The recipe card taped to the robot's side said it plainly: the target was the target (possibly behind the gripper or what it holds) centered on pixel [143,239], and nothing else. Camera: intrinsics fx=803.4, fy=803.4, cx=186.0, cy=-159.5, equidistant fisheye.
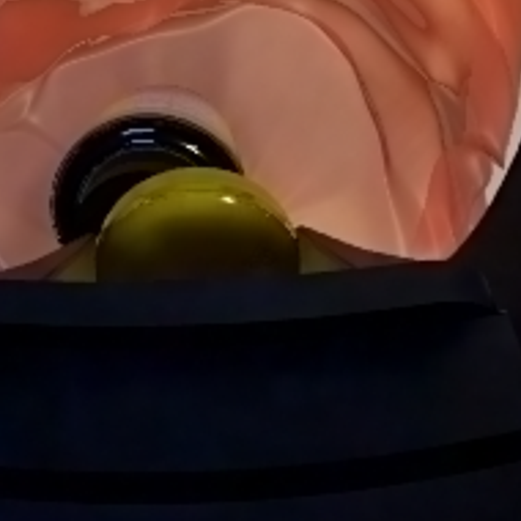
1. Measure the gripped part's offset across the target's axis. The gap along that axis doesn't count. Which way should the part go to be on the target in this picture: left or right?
left
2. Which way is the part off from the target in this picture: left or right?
right
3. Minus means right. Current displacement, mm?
-11.4 mm
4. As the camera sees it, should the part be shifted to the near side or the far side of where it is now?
the far side
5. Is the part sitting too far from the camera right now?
No
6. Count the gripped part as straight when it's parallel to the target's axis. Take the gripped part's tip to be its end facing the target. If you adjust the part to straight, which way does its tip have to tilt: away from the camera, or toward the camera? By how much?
Away from the camera, 8 degrees
